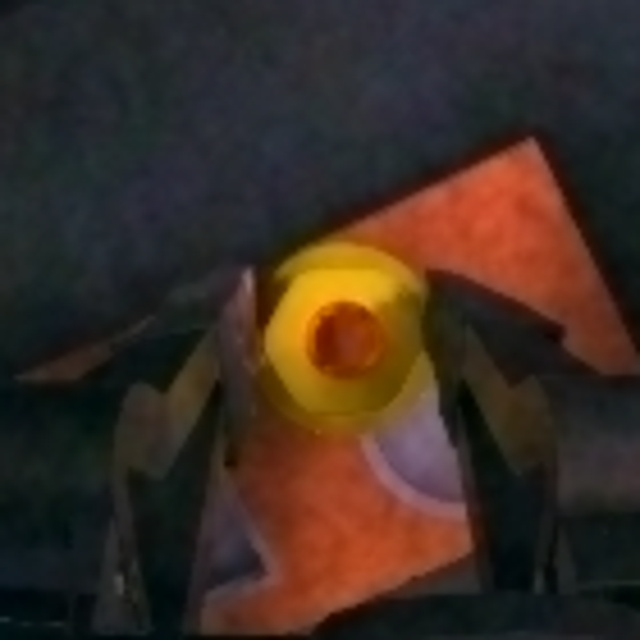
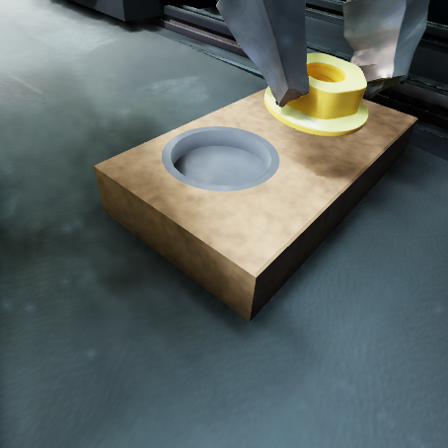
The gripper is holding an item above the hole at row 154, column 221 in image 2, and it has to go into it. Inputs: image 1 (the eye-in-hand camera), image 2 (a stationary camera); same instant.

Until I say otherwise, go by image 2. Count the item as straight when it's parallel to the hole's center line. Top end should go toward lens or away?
away
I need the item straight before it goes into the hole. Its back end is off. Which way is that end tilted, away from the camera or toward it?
Toward the camera.
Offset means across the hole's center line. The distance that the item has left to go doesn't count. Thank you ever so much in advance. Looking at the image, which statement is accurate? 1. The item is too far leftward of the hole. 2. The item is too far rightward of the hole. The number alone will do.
2
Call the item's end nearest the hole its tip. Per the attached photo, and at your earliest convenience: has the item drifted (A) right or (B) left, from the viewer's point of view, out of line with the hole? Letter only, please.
A
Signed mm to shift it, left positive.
31 mm
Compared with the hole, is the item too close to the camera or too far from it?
Too close
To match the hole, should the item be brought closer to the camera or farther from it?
Farther
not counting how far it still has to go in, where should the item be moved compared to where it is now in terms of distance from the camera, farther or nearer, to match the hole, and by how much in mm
farther, 3 mm
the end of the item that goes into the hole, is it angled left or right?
left
